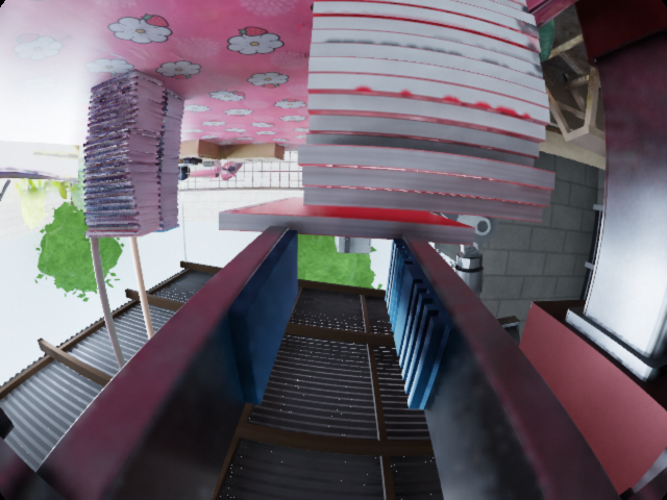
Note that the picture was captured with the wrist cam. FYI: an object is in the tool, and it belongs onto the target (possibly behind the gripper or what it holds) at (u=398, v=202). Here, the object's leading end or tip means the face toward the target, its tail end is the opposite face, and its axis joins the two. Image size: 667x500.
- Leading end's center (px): x=346, y=204
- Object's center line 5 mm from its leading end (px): x=345, y=214
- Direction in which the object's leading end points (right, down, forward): [0.05, -0.97, -0.22]
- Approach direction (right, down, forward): [0.04, -0.98, -0.22]
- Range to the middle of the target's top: 14.9 cm
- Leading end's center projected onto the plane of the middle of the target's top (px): x=346, y=199
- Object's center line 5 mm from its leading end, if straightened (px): x=345, y=214
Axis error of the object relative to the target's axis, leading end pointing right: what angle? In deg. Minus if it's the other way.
+1.1
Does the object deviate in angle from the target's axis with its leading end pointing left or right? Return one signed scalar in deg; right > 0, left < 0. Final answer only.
+1.1
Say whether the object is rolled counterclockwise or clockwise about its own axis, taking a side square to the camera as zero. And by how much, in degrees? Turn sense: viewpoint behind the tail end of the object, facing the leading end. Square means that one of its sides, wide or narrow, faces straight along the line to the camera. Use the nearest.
Clockwise, 0.8 deg
